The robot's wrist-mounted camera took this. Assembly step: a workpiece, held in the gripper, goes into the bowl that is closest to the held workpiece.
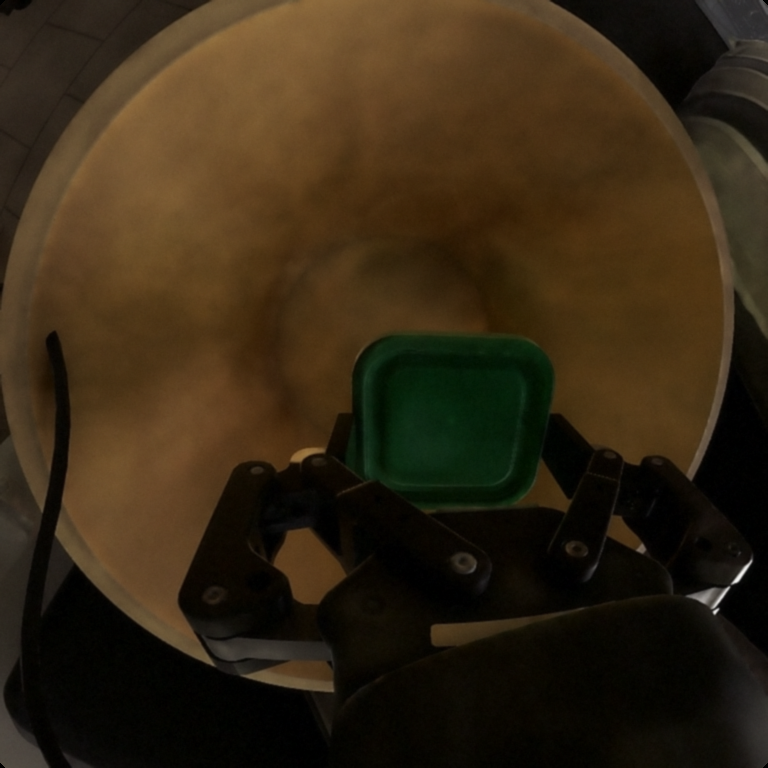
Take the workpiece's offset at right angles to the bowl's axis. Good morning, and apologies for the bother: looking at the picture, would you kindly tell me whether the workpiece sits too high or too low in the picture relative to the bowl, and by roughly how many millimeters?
Too low, by 13 mm
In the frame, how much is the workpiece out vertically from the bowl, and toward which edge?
13 mm, toward the bottom edge
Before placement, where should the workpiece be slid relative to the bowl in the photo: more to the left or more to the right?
It should be slid more to the left.
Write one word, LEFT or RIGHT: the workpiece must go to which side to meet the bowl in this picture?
LEFT
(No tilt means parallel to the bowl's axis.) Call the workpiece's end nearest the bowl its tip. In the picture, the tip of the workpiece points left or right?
right
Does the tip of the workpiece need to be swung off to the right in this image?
No.
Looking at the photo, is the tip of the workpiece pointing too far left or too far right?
It's pointing too far right.
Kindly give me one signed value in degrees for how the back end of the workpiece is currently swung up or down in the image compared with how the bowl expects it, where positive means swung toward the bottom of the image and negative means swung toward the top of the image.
+2.4°
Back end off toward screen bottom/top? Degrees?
Toward screen bottom, 2.4°
